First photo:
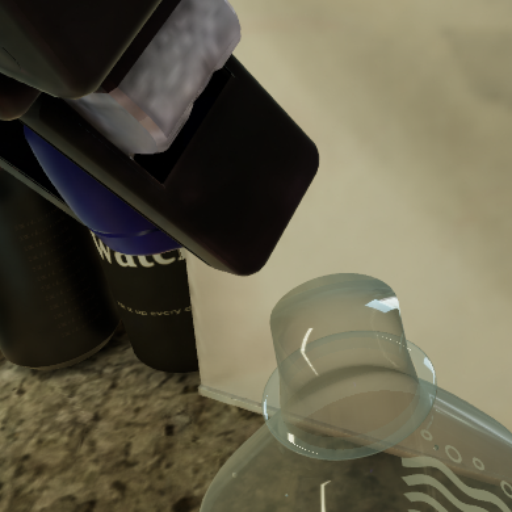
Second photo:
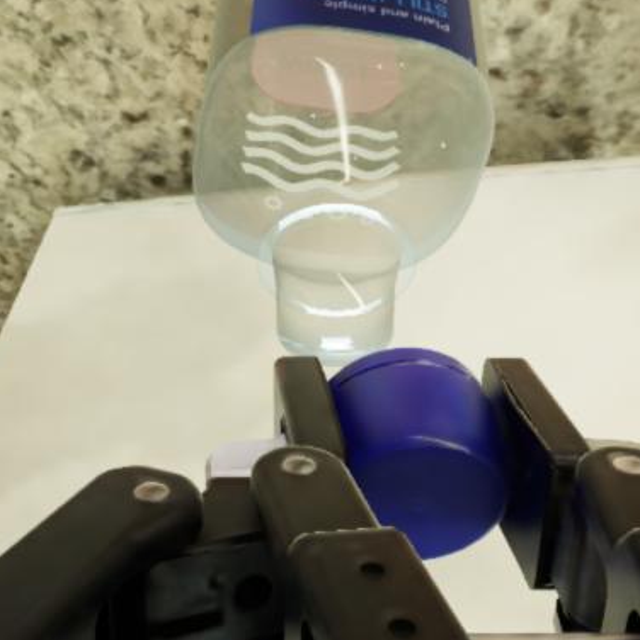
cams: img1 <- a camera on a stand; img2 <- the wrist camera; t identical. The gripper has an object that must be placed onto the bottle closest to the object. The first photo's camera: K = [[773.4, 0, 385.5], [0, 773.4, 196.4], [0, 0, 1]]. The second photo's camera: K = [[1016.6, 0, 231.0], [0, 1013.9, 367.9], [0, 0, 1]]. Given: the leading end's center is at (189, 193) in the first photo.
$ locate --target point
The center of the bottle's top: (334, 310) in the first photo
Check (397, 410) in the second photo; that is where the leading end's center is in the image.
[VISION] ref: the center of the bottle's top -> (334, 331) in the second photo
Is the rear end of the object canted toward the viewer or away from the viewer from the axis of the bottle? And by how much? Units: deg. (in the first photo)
4° toward
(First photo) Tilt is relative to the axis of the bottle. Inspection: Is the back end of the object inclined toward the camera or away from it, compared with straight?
The back end is inclined 4° toward the camera.
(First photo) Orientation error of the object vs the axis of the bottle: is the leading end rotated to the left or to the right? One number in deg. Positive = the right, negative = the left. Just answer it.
+13
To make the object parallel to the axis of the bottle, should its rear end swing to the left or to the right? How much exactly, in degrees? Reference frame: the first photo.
13° right
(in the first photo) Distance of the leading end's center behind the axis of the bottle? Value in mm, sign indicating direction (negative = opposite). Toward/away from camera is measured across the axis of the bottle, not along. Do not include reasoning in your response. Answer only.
-2.1
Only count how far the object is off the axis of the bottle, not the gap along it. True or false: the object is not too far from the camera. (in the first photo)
True
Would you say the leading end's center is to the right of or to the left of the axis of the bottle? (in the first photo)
left
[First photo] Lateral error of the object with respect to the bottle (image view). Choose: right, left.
Left
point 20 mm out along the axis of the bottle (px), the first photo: (315, 214)
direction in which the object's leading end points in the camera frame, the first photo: [0.32, 0.76, 0.56]
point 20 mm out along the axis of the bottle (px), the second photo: (333, 414)
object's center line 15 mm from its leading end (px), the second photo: (411, 475)
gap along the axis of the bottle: 29.7 mm
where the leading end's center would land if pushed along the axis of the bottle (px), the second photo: (393, 280)
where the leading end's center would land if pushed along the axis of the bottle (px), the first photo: (232, 344)
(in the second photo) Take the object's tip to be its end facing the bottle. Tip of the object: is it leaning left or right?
Left.
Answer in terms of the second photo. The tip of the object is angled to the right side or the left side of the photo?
It is angled to the left side.
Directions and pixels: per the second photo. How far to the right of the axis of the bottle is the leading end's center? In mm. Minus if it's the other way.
+11.2
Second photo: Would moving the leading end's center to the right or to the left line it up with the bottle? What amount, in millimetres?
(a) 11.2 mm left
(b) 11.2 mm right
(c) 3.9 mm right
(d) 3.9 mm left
a
